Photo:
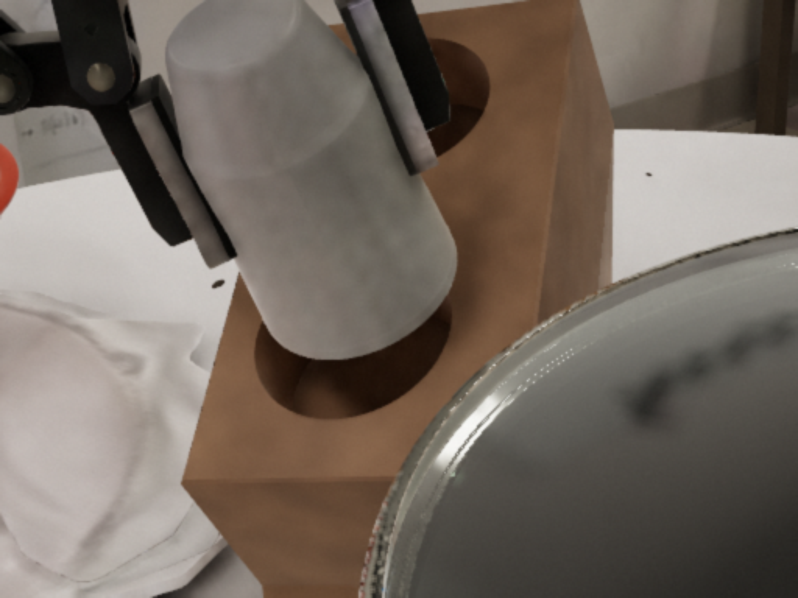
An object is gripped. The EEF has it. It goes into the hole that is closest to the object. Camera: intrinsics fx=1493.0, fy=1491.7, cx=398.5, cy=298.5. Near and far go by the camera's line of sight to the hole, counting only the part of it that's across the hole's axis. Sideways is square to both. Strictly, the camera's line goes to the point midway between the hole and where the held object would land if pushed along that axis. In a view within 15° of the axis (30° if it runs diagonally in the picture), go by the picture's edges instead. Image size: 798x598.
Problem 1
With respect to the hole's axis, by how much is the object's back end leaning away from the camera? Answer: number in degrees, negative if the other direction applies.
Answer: +5.2
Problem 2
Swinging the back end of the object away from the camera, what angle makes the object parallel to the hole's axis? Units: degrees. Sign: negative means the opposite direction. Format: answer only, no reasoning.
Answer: -5.2
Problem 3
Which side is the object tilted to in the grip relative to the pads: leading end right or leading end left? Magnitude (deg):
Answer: 0.0°
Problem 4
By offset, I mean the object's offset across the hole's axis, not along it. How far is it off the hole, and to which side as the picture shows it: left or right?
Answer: 6.7 mm to the right
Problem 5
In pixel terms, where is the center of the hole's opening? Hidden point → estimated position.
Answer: (351, 331)
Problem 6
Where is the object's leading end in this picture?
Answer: (359, 281)
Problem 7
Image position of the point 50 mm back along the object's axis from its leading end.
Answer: (272, 108)
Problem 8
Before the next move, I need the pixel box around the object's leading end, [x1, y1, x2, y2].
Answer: [264, 207, 457, 360]
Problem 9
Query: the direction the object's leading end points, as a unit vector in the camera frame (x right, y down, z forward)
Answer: [0.32, 0.66, 0.68]
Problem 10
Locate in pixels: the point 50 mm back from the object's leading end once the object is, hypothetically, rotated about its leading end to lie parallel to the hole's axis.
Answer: (276, 122)
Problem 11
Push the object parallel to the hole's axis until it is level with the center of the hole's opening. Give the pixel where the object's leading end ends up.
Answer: (381, 323)
